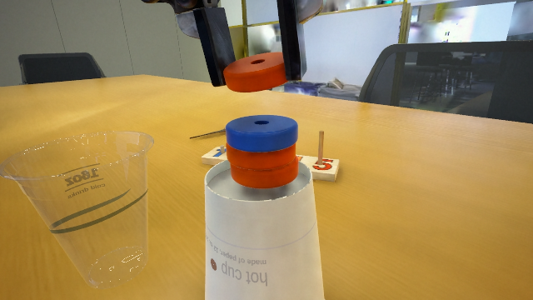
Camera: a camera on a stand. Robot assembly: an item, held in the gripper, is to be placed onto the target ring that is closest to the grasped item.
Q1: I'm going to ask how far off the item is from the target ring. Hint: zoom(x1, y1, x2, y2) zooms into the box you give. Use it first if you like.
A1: zoom(200, 10, 340, 150)
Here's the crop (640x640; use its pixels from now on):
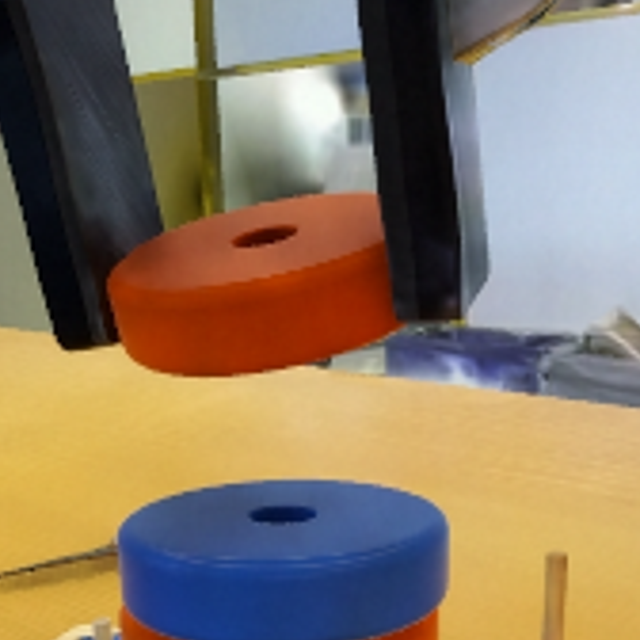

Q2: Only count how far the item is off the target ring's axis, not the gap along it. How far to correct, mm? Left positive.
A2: 1 mm

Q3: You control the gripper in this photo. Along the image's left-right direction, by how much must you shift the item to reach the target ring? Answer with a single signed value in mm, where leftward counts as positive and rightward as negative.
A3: +1 mm

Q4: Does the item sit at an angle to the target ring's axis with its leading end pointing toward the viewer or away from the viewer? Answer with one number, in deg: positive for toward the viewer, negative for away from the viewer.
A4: -11

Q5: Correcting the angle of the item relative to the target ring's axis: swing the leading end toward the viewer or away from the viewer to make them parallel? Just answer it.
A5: toward

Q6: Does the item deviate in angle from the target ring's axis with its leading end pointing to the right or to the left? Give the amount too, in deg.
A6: right, 9°

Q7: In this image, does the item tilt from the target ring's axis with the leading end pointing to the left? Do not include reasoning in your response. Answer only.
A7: no

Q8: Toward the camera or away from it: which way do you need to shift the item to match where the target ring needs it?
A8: Toward

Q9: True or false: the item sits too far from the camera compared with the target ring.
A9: True
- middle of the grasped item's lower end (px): (281,320)
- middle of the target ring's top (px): (282,513)
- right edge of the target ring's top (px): (446,507)
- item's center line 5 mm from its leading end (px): (273,278)
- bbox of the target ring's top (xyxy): [120, 475, 447, 561]
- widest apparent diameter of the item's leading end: 320 px
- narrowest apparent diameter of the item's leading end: 95 px
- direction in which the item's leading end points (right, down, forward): [0.19, 0.84, 0.52]
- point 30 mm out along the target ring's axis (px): (270,234)
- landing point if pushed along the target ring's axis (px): (288,485)
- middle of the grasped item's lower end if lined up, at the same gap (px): (274,334)
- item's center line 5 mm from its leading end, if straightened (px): (280,276)
